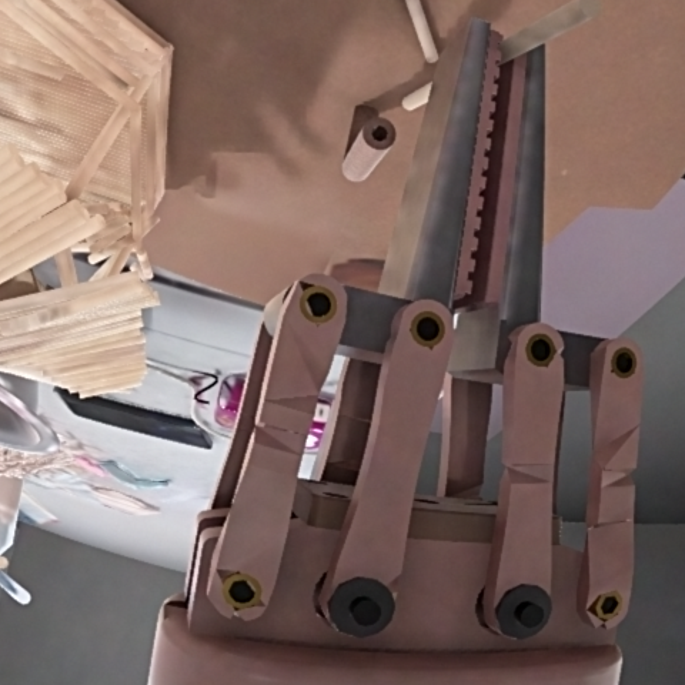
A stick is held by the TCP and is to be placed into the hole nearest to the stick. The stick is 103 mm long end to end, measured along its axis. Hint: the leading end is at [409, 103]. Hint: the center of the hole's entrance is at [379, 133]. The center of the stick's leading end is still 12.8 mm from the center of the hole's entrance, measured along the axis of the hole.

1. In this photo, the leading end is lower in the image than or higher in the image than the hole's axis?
Higher

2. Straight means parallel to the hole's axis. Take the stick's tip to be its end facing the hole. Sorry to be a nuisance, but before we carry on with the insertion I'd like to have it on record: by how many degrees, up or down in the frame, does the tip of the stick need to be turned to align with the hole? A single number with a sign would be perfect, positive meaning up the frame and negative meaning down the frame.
-8°

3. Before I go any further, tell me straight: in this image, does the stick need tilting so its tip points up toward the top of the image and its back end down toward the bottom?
No
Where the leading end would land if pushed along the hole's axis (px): [400, 114]

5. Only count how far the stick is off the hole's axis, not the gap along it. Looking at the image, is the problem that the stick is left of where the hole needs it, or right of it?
It's right of it.

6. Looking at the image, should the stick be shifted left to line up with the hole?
Yes
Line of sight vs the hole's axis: 18°
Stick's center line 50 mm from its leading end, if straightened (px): [454, 41]
